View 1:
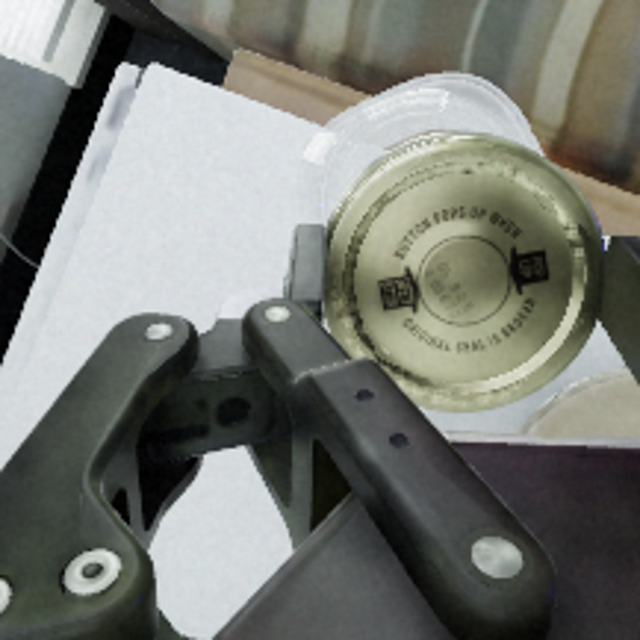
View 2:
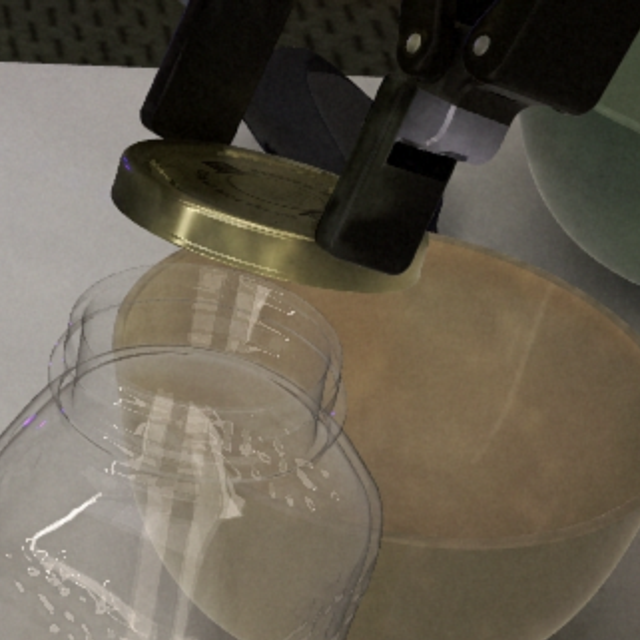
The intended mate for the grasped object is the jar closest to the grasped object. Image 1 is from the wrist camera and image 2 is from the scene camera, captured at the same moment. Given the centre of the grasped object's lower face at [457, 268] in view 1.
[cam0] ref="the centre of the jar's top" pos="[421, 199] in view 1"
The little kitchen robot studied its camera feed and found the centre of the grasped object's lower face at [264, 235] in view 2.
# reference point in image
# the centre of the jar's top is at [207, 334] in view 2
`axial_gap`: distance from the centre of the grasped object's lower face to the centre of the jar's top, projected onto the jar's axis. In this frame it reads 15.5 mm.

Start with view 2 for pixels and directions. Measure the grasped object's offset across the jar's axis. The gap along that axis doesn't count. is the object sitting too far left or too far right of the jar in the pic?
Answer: too far right

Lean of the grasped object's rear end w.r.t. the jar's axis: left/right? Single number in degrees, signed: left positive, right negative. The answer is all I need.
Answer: -5

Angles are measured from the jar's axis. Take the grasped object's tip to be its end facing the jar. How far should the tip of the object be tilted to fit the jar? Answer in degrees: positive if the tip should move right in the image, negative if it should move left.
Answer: +5°

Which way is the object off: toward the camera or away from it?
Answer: Away from the camera, 18 mm.

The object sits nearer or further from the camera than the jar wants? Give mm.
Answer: Further, 18 mm.

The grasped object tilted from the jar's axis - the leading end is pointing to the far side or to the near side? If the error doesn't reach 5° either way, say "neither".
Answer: Near side

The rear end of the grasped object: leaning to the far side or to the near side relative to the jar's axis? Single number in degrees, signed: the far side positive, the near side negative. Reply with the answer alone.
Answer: +16

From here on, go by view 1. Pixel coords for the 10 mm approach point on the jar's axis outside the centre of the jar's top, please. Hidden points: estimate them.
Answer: [420, 198]

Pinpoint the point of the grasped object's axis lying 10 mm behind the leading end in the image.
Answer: [464, 281]

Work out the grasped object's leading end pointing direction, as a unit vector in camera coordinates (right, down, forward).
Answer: [-0.01, -0.18, 0.98]

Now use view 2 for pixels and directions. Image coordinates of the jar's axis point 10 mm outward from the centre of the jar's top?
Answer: [214, 293]

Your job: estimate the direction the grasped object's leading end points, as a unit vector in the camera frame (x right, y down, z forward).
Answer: [-0.25, 0.92, 0.29]

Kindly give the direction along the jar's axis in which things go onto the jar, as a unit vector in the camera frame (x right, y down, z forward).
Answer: [-0.13, 0.83, 0.54]

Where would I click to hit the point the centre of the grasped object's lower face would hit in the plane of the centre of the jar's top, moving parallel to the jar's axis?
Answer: [252, 297]

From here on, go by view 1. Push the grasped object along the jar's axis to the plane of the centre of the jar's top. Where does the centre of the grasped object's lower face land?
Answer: [456, 264]
